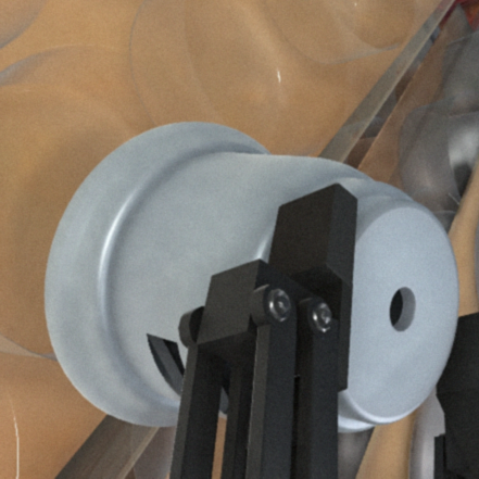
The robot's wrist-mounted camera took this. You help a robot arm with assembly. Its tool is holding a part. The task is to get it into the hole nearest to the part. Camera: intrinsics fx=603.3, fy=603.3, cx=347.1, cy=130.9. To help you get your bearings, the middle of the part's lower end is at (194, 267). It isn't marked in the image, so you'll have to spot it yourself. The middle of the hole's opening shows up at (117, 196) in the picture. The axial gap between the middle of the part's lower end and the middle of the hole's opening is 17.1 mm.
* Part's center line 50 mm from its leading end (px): (304, 289)
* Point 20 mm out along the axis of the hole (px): (154, 187)
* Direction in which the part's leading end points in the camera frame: [-0.74, 0.04, 0.67]
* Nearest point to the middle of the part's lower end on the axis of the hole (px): (149, 188)
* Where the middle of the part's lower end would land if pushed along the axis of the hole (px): (161, 271)
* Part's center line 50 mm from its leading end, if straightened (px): (312, 253)
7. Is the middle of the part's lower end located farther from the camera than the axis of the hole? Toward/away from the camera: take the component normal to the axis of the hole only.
Yes
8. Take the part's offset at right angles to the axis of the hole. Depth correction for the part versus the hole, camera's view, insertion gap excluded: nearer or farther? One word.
nearer
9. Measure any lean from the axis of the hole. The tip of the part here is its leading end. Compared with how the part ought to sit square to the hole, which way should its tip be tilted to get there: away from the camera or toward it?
Toward it
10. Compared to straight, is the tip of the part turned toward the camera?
No
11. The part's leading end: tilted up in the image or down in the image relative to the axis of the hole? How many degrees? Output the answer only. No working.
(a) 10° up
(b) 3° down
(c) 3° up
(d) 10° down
a
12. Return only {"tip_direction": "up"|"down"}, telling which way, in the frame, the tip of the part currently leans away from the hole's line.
{"tip_direction": "up"}
